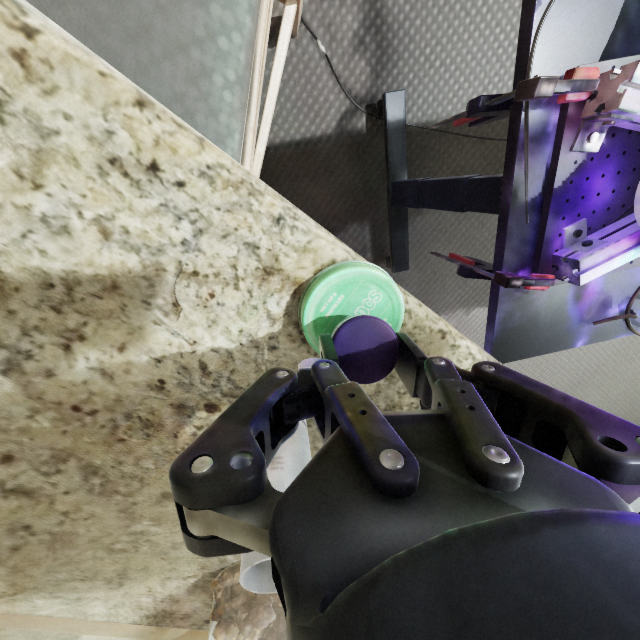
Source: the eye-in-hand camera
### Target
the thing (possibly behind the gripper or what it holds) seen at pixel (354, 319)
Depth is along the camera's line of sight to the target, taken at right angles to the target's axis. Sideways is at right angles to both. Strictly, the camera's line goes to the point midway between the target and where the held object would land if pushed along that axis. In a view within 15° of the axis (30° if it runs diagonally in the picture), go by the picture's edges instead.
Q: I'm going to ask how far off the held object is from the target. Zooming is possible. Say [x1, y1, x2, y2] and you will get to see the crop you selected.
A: [230, 210, 420, 400]
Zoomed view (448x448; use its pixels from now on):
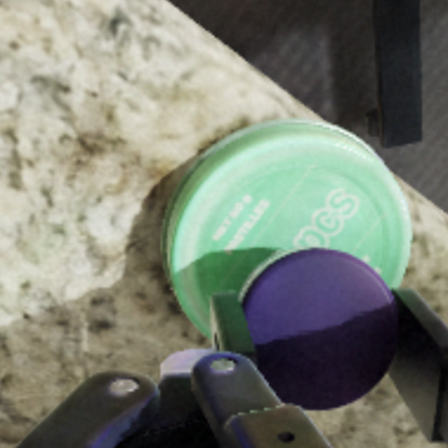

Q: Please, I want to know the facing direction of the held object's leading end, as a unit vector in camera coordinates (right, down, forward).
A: [-0.05, -0.06, 1.00]

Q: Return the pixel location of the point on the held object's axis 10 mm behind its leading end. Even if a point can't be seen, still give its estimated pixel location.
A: (316, 328)

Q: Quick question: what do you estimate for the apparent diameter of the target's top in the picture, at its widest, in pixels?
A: 250

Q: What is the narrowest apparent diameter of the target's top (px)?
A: 217

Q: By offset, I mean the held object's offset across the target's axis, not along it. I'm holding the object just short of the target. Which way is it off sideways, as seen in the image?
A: Left.

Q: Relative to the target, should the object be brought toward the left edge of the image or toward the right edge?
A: It should be brought toward the right edge.

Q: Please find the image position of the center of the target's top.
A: (293, 257)

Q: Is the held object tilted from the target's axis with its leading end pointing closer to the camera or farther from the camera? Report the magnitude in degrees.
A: 22 degrees farther

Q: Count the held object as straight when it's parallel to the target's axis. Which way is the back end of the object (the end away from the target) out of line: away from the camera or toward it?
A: Toward it

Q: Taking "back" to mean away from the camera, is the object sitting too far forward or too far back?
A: too far back

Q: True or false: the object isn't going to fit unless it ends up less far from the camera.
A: True

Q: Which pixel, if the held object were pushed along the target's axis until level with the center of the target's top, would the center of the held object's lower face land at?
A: (291, 290)

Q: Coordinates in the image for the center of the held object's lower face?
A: (308, 322)

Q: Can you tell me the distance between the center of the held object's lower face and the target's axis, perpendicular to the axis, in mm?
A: 10
